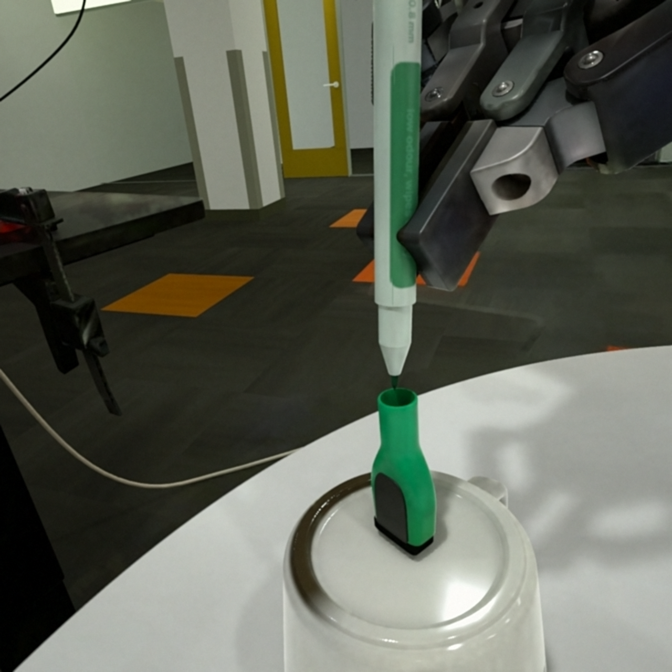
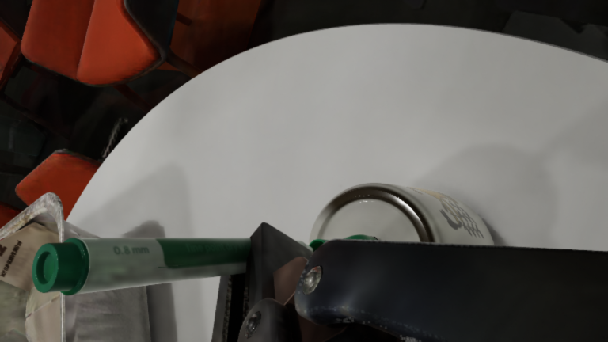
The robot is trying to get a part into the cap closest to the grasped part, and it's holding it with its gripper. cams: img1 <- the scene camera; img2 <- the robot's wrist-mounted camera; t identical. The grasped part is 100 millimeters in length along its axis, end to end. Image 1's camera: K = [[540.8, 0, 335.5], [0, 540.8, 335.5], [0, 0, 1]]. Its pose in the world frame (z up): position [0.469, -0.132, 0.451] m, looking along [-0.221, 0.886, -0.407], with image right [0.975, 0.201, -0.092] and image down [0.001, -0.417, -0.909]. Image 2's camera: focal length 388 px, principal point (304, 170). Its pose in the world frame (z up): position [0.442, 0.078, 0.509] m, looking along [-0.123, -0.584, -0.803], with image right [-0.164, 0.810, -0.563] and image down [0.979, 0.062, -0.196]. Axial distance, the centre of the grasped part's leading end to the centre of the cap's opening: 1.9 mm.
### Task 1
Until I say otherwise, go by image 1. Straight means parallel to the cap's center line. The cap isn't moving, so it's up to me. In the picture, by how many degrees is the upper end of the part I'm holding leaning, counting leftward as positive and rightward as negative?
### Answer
-3°

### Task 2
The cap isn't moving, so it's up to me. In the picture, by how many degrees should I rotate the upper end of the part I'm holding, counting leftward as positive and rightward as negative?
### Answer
3°

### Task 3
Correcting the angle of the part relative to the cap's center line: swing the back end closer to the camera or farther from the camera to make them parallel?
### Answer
Closer

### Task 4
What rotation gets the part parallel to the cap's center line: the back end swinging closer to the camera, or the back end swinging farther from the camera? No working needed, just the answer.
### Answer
Closer

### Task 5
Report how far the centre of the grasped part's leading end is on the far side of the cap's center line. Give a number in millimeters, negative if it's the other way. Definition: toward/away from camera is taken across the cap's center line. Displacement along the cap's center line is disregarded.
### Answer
0.5

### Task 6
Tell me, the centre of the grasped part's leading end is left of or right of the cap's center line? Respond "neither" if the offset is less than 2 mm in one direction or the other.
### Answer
neither
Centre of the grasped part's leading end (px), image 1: (394, 390)
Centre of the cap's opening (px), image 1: (397, 397)
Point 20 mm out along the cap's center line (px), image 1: (394, 329)
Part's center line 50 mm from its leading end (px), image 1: (395, 199)
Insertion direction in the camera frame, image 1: [0.09, 0.91, 0.41]
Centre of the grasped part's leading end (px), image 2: (316, 250)
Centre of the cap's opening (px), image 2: (317, 252)
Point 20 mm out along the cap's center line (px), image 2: (287, 250)
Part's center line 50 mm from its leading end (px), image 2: (232, 255)
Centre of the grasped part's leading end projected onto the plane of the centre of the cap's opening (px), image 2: (318, 250)
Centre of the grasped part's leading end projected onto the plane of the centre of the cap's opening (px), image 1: (394, 396)

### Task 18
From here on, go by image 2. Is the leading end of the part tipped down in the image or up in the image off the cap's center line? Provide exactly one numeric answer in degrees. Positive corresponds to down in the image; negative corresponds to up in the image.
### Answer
-3

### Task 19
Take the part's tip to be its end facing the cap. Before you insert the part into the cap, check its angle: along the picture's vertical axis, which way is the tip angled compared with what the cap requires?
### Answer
Up
